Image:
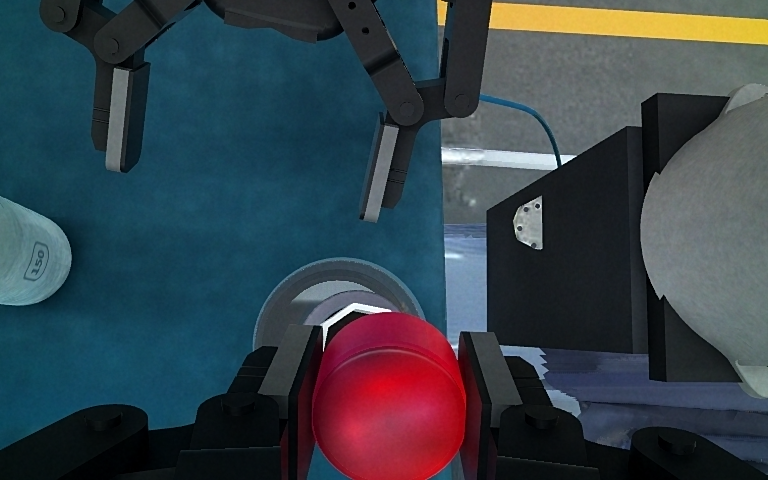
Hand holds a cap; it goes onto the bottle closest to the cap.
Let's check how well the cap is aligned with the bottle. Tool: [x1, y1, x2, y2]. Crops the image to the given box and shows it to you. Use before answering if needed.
[270, 240, 510, 480]
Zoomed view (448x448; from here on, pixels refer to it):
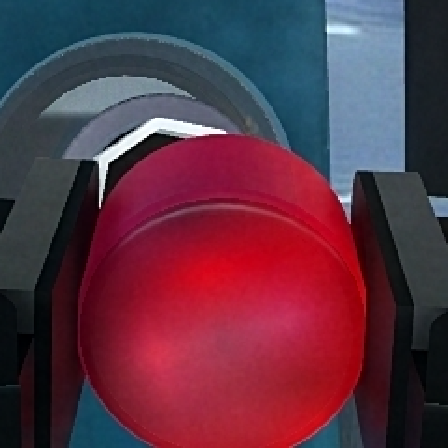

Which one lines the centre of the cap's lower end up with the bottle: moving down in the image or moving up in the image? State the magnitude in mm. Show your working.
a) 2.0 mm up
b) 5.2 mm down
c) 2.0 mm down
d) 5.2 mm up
Leading end at (222, 259), bottle at (175, 206)
Gap along the axis ≈ 31.2 mm
Pushed straight on, it lands at (191, 245)
Its miss has a component of 38.6 px down in the image
Scale that way ≈ 7.49 px/mm
Offset = 38.6 / 7.49 = 5.2 mm
Answer: d

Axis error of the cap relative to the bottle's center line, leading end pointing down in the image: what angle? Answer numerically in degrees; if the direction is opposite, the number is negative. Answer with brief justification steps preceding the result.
Leading end at (222, 259)
10 mm back along its center line: (222, 297)
If it were straight, that would be at (235, 265)
The difference has a component of 31.8 px down in the image
At about 9.58 px/mm, that's 31.8 / 9.58 = 3.3 mm
Its back end leans asin(3.3 / 10) = 19° that way, so its leading end points up in the image
Answer: -19

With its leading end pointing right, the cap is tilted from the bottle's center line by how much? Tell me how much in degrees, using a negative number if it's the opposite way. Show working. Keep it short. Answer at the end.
Leading end at (222, 259)
10 mm back along its center line: (222, 297)
If it were straight, that would be at (235, 265)
The difference has a component of 11.8 px left
At about 9.33 px/mm, that's 11.8 / 9.33 = 1.3 mm
Its back end leans asin(1.3 / 10) = 7° that way, so its leading end points right
Answer: 7
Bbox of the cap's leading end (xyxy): [91, 134, 353, 379]
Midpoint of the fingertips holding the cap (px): (223, 270)
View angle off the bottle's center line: 6 degrees
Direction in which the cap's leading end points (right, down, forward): [0.01, -0.22, 0.98]
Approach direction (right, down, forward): [-0.13, 0.12, 0.98]
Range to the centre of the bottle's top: 19.2 cm
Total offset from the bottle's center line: 5.6 mm
